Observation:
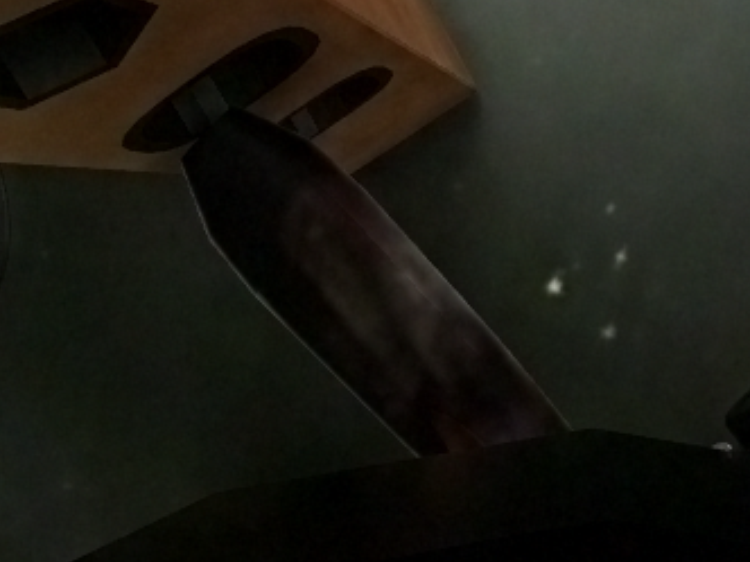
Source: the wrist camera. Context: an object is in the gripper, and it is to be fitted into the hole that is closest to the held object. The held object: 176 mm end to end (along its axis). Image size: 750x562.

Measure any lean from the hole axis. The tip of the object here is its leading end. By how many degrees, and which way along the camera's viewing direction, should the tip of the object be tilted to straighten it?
8° away from the camera
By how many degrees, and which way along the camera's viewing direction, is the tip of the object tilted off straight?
8° toward the camera
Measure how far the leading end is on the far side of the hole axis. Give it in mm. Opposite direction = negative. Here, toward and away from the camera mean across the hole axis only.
5
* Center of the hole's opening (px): (222, 93)
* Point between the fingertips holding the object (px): (594, 549)
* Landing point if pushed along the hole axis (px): (200, 118)
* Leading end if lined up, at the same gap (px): (231, 107)
